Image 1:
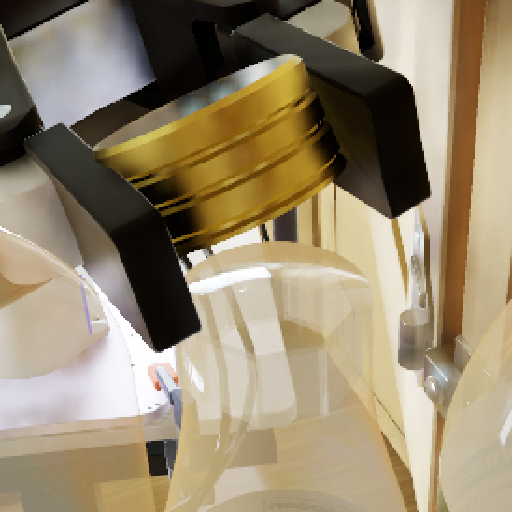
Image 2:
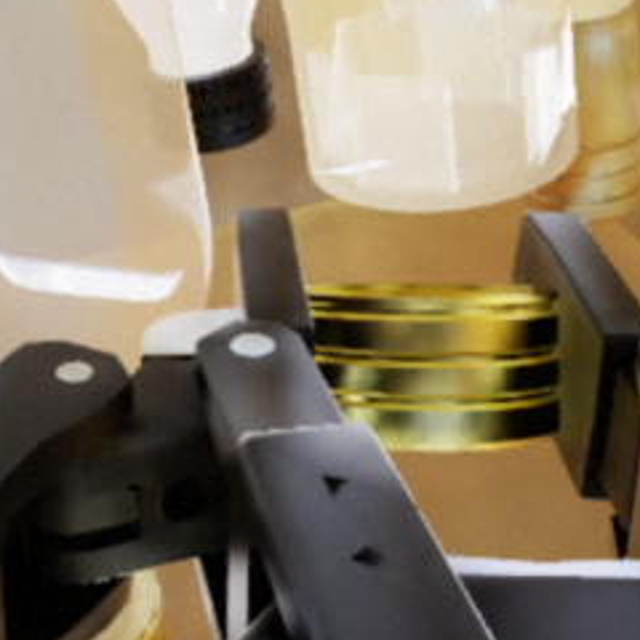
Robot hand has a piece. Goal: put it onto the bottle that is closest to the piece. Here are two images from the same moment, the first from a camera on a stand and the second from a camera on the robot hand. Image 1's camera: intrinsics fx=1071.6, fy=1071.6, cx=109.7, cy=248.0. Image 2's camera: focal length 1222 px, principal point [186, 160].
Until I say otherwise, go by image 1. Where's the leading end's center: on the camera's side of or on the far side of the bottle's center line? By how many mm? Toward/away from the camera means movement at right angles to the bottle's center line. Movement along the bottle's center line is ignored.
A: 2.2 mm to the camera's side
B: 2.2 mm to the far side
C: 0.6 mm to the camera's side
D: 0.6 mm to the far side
A
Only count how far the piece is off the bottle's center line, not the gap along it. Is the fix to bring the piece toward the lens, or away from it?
Away from the lens, 2.2 mm.
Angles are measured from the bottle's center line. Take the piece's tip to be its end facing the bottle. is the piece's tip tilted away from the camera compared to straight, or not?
no
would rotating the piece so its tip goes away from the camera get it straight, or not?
yes
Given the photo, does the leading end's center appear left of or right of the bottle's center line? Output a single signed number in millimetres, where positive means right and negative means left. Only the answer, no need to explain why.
-3.8
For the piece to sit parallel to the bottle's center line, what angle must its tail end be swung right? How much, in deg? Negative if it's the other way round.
+20
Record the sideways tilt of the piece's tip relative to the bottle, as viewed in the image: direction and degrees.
Right, 20°
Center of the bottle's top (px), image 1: [270, 298]
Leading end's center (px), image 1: [240, 208]
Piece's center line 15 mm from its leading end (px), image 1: [198, 118]
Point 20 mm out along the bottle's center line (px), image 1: [264, 193]
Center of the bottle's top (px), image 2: [440, 150]
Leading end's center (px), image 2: [419, 288]
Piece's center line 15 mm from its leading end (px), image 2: [420, 406]
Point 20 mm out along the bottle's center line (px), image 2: [454, 291]
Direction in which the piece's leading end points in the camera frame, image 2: [0.00, -1.00, 0.05]
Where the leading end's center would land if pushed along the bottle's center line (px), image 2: [404, 155]
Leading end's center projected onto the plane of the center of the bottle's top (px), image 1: [247, 307]
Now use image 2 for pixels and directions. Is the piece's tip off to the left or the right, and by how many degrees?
The right, 5°
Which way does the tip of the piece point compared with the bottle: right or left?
Right
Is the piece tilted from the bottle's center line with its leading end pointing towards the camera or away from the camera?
Away
